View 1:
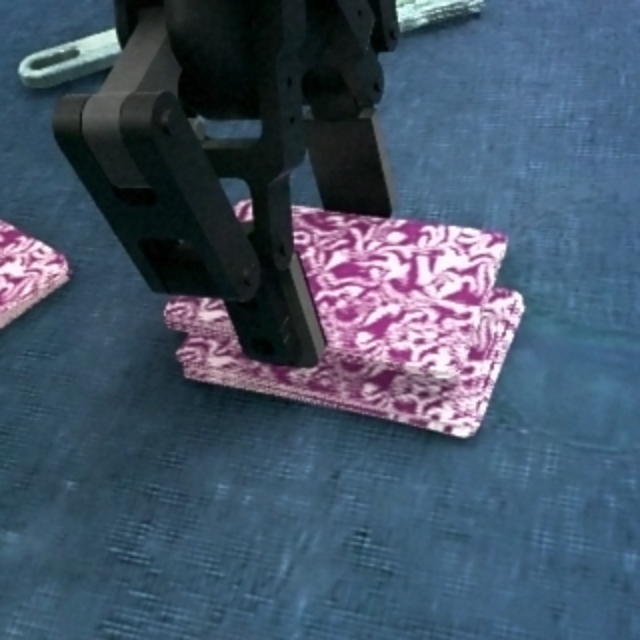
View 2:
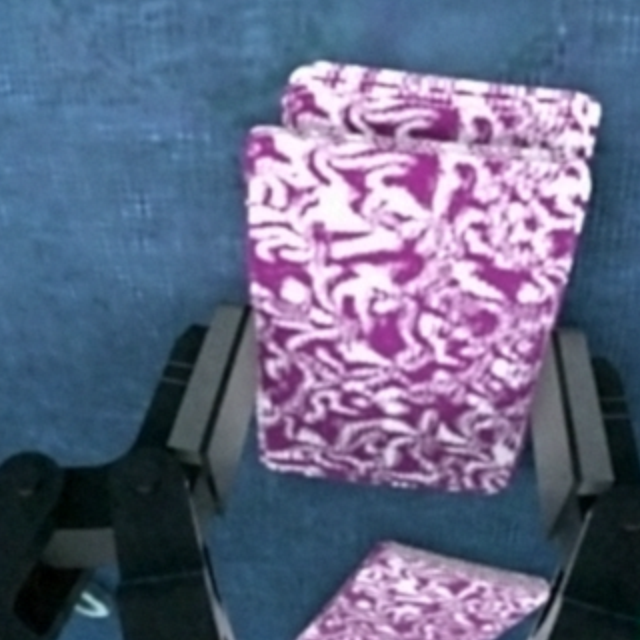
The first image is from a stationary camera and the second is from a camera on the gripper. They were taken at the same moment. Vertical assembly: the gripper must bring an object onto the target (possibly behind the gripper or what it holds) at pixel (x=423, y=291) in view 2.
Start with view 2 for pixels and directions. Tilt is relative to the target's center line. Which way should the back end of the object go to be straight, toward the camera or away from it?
Toward the camera, by 2°.
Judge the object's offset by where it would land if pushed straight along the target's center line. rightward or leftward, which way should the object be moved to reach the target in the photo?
rightward
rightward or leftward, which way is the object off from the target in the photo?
leftward
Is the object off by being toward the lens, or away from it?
Away from the lens, 4 mm.
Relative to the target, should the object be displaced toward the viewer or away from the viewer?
Toward the viewer
